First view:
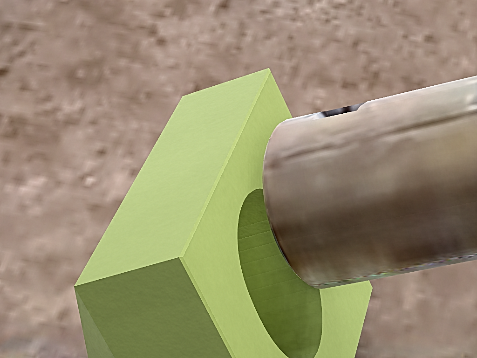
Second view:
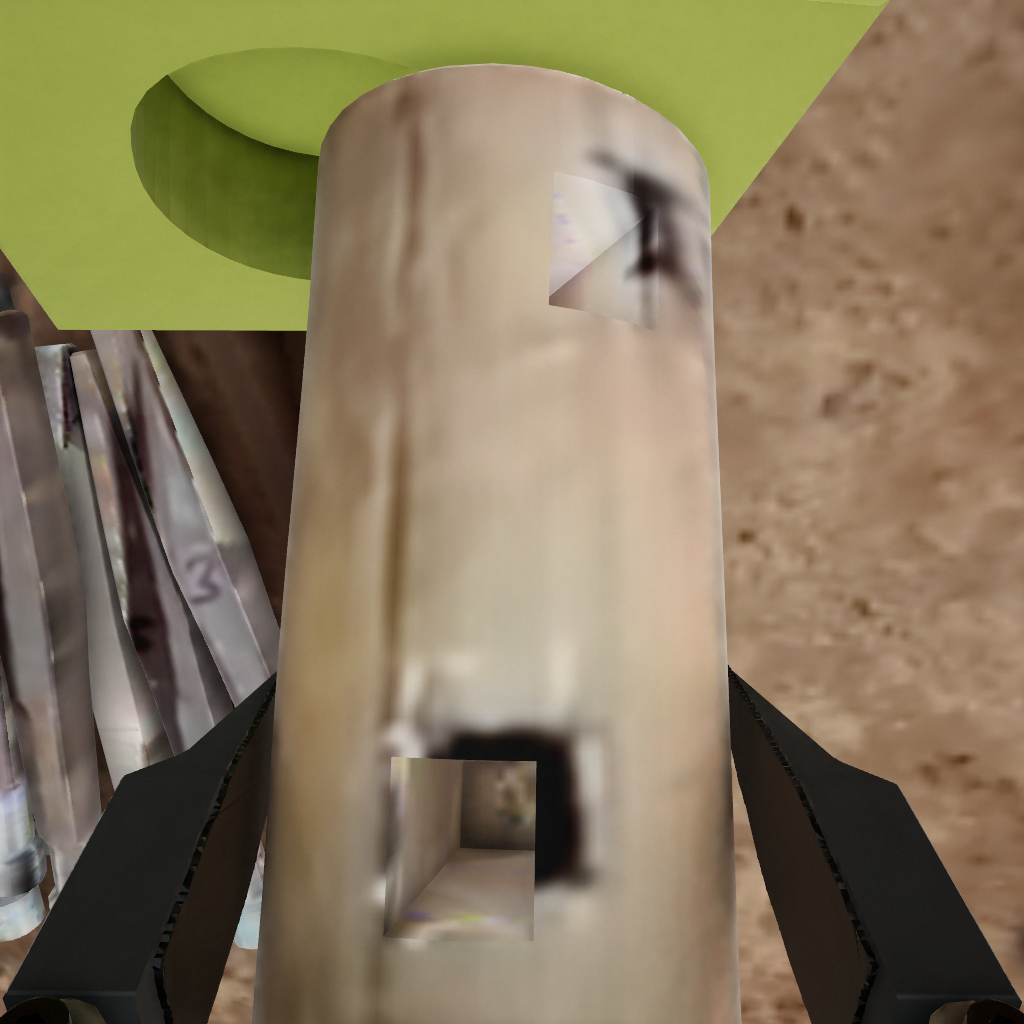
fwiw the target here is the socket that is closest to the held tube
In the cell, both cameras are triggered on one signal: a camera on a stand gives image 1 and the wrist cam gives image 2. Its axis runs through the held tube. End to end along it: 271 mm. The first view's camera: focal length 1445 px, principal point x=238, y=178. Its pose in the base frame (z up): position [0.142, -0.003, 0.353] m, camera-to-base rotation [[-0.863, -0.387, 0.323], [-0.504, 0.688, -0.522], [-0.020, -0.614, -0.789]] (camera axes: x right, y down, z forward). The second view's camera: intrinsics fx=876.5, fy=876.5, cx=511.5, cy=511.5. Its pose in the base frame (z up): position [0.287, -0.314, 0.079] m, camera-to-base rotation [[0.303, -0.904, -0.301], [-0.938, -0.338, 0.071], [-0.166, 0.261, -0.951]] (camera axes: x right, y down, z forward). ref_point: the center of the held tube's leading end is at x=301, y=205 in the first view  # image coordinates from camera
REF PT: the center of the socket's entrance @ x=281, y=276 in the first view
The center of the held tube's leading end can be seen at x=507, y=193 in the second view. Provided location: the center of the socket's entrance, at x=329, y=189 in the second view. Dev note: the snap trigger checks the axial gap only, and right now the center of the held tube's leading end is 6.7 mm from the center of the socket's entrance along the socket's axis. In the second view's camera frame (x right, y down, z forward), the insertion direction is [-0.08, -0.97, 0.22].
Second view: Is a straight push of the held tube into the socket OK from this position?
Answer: No. Swing the held tube's rear end 5.9° right, pivoting on its leading end. Move the held tube 29.8 mm left and 7.2 mm away from the camera. Then guide it straight in.

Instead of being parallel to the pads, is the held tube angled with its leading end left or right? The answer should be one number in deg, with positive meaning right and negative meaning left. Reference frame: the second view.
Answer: 0.3
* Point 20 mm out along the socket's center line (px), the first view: x=333, y=263
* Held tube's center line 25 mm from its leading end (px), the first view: x=363, y=193
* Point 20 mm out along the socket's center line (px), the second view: x=334, y=295
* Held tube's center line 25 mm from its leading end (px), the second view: x=503, y=334
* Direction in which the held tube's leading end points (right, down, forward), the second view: [0.02, -0.98, 0.21]
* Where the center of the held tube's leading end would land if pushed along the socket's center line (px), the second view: x=503, y=157
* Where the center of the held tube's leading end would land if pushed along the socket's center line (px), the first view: x=285, y=210
